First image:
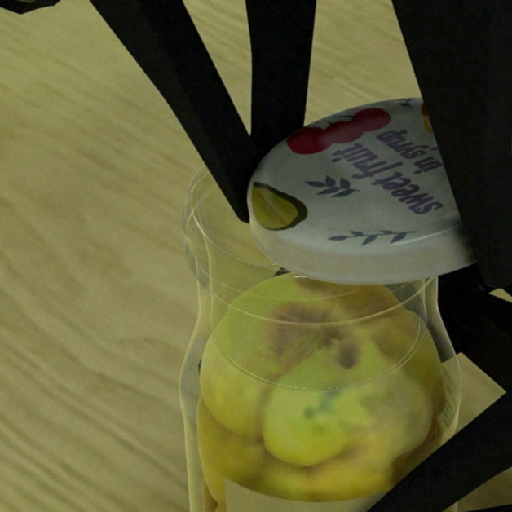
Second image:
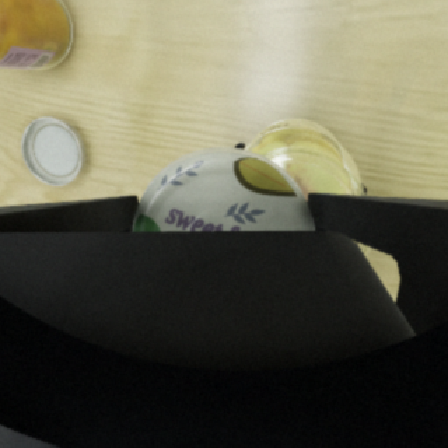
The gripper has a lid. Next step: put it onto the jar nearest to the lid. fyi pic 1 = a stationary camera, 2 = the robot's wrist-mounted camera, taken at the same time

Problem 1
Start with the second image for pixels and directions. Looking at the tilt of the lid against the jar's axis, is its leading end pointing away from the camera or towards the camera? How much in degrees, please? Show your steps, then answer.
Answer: If it were straight, the lid would be seen about 25° from end-on
It's seen about 22° from end-on
Its rear end leans 25 - 22 = 3° towards the camera, so its leading end points away from the camera
Final answer: 3° away

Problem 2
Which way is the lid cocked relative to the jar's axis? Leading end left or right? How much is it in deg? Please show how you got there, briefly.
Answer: Leading end at (222, 234)
10 mm back along its center line: (221, 246)
If it were straight, that would be at (215, 246)
The difference has a component of 5.3 px right
At about 3.19 px/mm, that's 5.3 / 3.19 = 1.7 mm
Its rear end leans asin(1.7 / 10) = 10° that way, so its leading end points left
Final answer: 10° left
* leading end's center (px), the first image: (398, 204)
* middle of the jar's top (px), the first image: (315, 195)
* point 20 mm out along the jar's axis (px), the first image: (313, 116)
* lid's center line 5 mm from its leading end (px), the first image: (394, 182)
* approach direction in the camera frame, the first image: [0.07, 0.79, 0.61]
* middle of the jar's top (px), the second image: (288, 232)
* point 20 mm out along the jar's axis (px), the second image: (287, 258)
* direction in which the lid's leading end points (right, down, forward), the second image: [0.09, -0.28, 0.96]
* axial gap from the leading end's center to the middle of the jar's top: 8.2 mm
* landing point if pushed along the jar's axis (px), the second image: (226, 225)
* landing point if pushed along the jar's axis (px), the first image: (397, 236)
